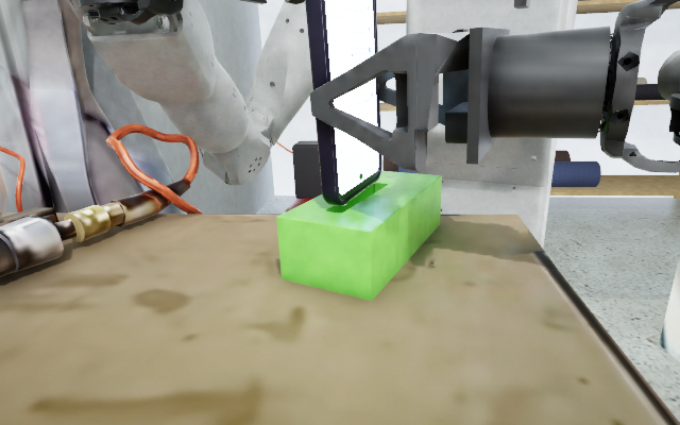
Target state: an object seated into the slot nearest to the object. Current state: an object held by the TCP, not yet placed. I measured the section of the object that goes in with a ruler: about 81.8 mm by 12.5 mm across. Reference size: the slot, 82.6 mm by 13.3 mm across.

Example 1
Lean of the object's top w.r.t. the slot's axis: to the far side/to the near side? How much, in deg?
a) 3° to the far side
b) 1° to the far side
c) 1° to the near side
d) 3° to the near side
d
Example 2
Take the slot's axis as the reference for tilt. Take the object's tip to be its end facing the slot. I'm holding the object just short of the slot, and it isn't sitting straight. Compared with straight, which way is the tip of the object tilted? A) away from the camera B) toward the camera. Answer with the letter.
A
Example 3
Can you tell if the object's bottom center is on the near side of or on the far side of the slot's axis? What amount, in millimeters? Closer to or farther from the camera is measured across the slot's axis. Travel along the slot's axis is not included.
Can't tell exactly from this view: somewhere between 3.0 mm to the near side and 10.0 mm to the far side. I'd look again from closer, or from another side.
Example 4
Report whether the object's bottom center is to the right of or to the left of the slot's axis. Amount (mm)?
left, 2.8 mm
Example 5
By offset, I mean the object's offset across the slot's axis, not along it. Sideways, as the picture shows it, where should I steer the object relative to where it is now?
Further right
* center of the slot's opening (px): [359, 196]
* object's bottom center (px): [355, 192]
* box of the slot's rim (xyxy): [324, 182, 389, 213]
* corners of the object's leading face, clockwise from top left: [327, 206], [367, 179], [380, 180], [342, 208]
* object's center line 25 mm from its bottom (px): [353, 160]
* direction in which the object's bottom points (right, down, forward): [0.07, 0.93, 0.36]
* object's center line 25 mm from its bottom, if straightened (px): [355, 159]
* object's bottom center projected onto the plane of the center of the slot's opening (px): [356, 195]
